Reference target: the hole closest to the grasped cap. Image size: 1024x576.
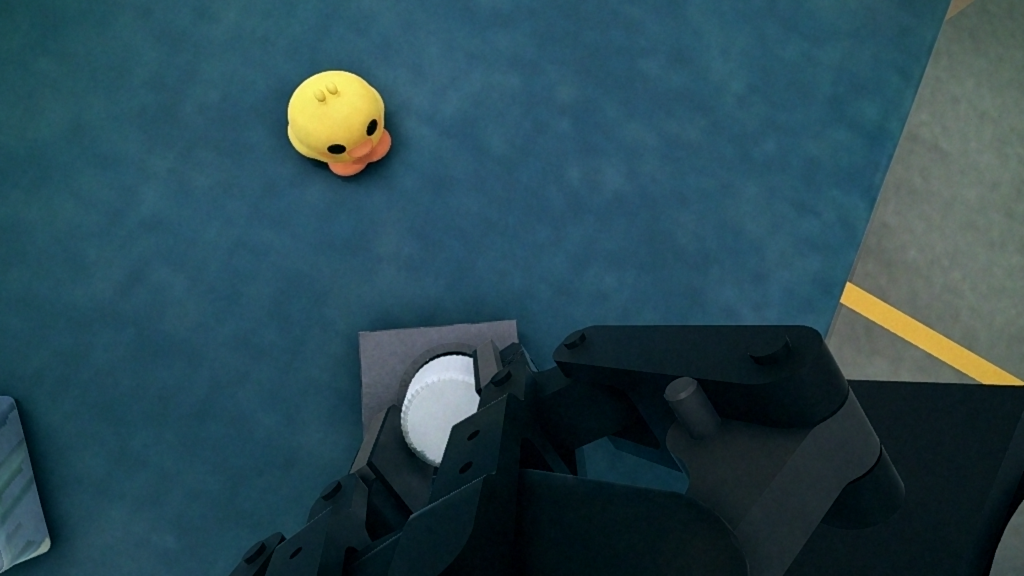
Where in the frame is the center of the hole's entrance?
(454, 398)
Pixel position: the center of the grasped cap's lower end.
(455, 401)
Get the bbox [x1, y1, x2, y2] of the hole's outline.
[405, 350, 501, 448]
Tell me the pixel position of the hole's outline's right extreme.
(501, 398)
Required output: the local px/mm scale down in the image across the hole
3.2
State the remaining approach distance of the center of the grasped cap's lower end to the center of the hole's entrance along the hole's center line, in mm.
Unclear when looking along the axis: roughly 0 to 10 mm. A side view would settle it.
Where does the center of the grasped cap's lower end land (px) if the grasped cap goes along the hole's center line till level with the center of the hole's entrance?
(454, 399)
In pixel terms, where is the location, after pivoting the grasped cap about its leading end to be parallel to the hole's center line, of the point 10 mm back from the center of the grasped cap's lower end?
(455, 403)
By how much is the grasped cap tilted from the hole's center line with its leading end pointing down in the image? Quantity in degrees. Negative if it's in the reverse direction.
-17
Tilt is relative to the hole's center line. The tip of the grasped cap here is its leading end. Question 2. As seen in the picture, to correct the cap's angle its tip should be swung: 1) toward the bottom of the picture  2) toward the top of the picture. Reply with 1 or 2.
1
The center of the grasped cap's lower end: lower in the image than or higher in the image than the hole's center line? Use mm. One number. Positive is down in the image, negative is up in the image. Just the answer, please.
0
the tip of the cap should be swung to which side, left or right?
left
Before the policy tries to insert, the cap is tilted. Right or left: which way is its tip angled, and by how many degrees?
Right, 2 degrees
